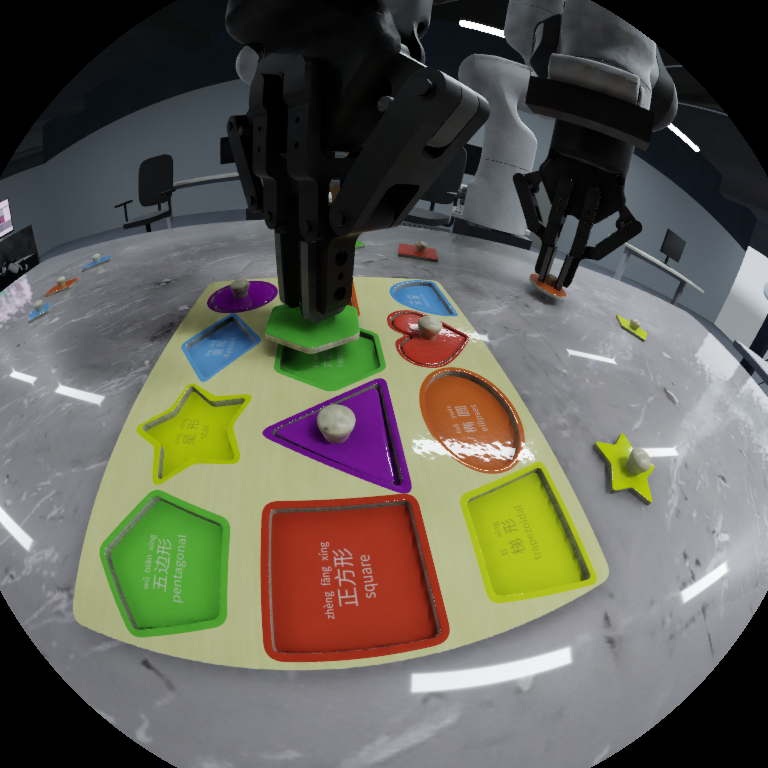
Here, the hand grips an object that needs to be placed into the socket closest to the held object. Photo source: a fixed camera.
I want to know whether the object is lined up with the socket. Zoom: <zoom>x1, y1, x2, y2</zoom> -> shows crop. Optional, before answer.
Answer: <zoom>210, 250, 430, 470</zoom>
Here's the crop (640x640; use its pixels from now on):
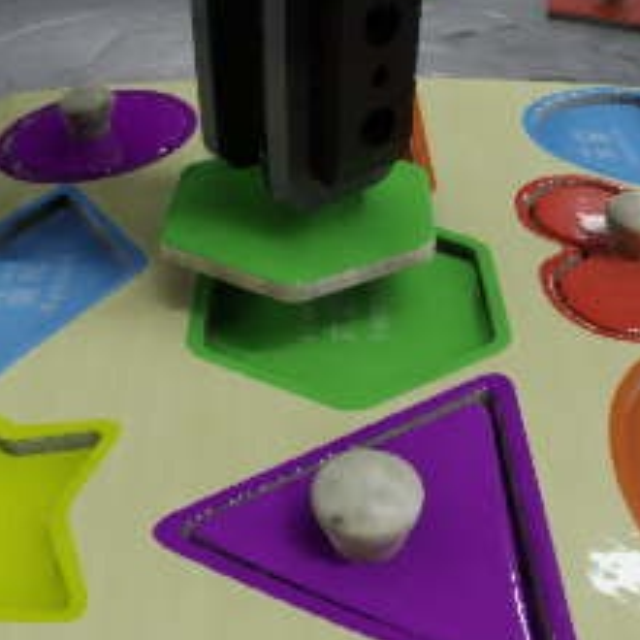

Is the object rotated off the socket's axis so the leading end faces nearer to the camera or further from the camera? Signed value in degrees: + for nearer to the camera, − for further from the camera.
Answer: 0

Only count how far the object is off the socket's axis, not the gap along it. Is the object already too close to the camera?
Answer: No

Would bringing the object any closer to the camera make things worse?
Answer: No

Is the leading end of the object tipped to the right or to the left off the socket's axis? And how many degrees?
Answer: Left, 1°

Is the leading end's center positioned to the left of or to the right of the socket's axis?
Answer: Left

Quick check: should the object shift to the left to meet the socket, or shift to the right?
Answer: It should shift to the right.

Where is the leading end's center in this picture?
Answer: [301, 216]

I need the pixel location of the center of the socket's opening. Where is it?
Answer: [347, 291]

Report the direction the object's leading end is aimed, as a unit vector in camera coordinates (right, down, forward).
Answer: [-0.12, 0.75, 0.66]

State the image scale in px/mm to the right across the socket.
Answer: 6.0

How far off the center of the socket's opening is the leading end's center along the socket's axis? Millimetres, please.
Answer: 9 mm

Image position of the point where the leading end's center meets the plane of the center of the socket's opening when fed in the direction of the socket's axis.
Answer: [302, 259]
